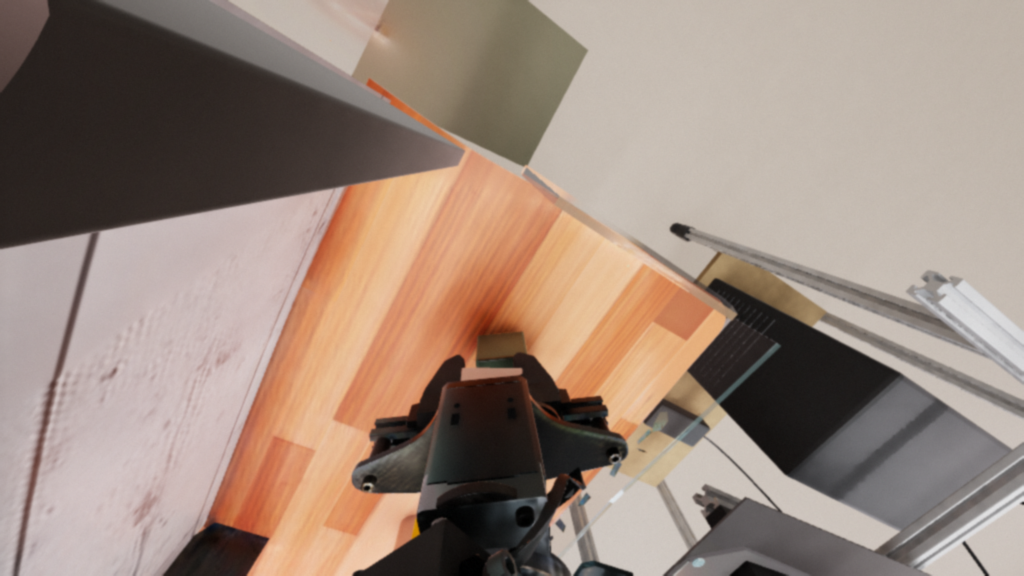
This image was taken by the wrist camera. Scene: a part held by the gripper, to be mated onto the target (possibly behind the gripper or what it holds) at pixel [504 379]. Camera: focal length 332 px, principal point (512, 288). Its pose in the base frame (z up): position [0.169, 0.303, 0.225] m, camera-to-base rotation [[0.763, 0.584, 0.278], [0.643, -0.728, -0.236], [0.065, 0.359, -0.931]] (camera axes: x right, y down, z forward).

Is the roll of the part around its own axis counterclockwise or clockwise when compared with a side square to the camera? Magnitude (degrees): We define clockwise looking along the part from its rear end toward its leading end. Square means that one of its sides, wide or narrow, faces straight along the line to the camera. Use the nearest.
3.3° clockwise
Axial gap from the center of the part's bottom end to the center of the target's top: 20 mm
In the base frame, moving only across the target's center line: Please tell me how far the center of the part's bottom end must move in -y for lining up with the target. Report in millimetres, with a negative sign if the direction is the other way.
1
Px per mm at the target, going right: 1.7
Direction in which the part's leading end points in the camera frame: [-0.07, -0.37, 0.93]
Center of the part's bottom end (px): (491, 391)
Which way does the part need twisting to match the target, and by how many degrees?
Counterclockwise, 7.5°
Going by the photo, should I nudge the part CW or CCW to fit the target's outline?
Nudge it 7.5° CCW.
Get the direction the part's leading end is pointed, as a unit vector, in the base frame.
[-0.01, 0.00, -1.00]
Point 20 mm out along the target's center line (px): (505, 403)
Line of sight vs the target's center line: 36.6°
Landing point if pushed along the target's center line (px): (490, 368)
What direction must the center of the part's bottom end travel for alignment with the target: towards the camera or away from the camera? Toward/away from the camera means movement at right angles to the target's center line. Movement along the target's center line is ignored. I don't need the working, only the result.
Away
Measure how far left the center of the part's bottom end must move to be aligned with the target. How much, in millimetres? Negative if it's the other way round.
-7
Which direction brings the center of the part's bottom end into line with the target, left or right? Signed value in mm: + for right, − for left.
7
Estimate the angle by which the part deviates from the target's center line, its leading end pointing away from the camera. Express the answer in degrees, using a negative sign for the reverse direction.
-0.5
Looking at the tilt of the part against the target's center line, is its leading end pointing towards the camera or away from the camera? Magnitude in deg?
0.5° towards
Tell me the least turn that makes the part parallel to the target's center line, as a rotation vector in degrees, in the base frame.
[0, -1, 0]
